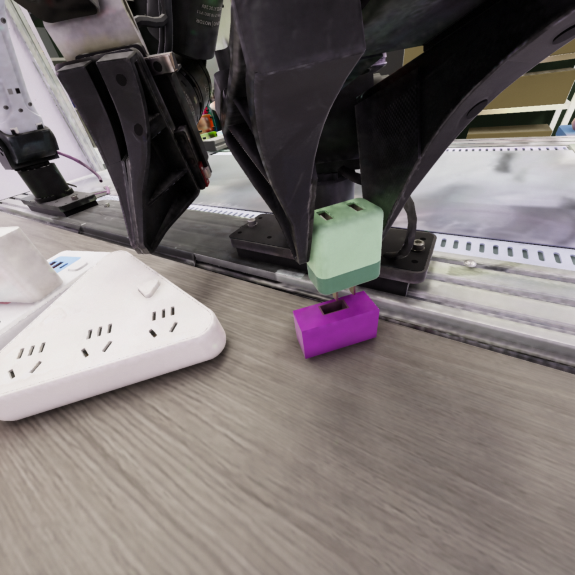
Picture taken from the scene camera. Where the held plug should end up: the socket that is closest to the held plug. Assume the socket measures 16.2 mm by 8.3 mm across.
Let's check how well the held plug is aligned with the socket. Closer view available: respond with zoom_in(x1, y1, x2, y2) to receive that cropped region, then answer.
zoom_in(280, 230, 390, 340)
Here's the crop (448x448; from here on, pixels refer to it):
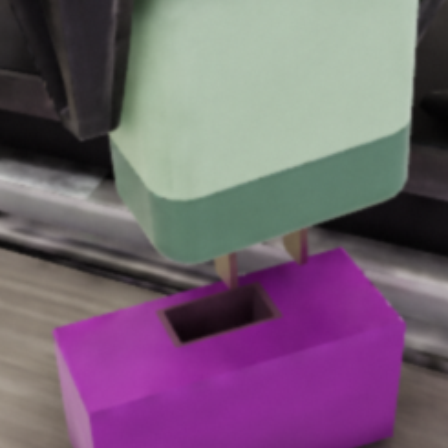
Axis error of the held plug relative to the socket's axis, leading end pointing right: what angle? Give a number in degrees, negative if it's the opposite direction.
2
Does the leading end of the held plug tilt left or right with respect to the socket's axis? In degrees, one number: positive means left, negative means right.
-2
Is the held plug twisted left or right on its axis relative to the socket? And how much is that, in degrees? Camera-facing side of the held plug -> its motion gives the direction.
Right, 2 degrees
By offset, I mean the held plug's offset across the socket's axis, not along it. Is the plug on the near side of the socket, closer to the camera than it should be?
No
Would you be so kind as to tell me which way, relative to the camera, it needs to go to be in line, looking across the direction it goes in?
Toward the camera
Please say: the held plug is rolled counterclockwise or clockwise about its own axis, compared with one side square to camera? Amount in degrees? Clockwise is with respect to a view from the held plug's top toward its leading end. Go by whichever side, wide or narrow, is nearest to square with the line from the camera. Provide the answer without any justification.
Counterclockwise, 25 degrees
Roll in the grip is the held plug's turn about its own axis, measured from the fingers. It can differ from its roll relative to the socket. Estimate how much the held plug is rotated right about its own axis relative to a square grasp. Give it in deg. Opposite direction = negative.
0
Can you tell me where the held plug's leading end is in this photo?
[261, 268]
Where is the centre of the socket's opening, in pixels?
[218, 313]
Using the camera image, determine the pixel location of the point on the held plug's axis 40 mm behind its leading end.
[252, 60]
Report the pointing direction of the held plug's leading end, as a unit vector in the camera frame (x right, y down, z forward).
[0.16, 0.78, 0.61]
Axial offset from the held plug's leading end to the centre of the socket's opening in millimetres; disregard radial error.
2.1 mm
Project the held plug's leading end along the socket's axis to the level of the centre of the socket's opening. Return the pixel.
[261, 277]
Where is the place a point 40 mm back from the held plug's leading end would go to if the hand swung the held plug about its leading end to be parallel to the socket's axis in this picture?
[262, 59]
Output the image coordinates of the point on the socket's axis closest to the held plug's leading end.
[218, 304]
